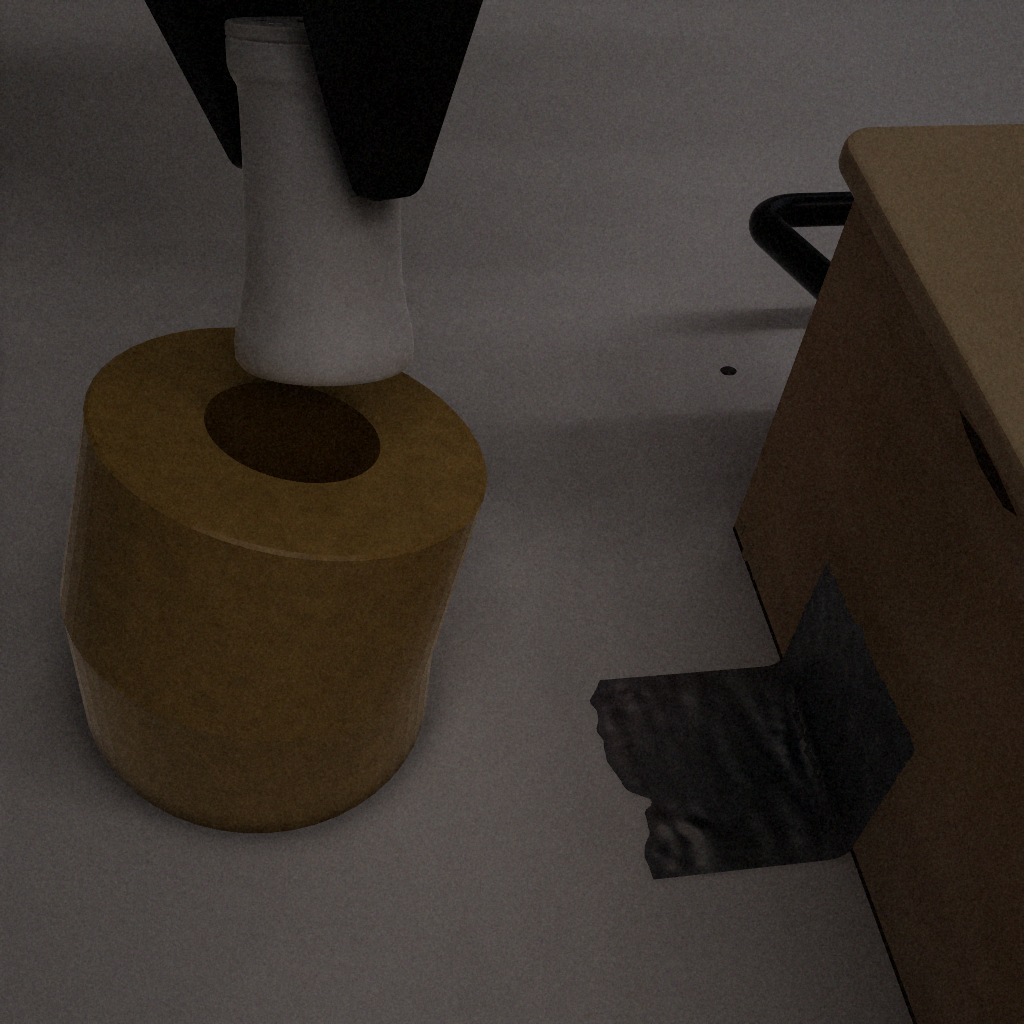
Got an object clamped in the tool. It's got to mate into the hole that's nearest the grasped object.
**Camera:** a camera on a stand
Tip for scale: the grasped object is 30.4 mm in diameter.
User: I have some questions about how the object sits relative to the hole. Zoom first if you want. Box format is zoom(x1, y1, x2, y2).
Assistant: zoom(0, 30, 610, 640)
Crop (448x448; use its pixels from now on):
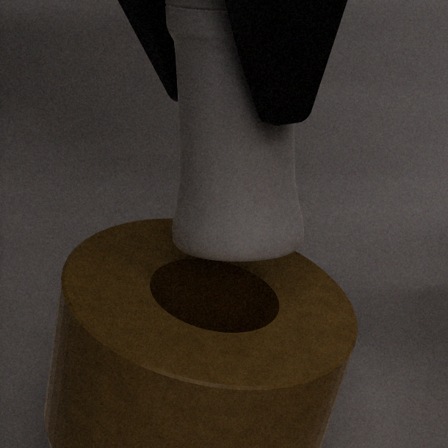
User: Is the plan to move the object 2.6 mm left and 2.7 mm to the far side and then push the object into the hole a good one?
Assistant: Not yet. That move goes the wrong way. Tilt the object's rear end 13° right and 13° to the near side, pivoting on its leading end. Shift the object 2.6 mm left and 2.7 mm to the near side. Then slide it straight in.
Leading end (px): (238, 244)
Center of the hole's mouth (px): (215, 293)
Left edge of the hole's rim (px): (150, 278)
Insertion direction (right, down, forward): [-0.27, 0.79, 0.55]
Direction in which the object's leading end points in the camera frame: [-0.04, 0.92, 0.38]
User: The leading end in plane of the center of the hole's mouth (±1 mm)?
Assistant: No
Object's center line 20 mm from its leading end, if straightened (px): (256, 168)
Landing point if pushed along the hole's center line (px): (227, 290)
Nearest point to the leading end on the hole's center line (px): (226, 247)
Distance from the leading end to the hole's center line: 3.8 mm
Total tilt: 18°
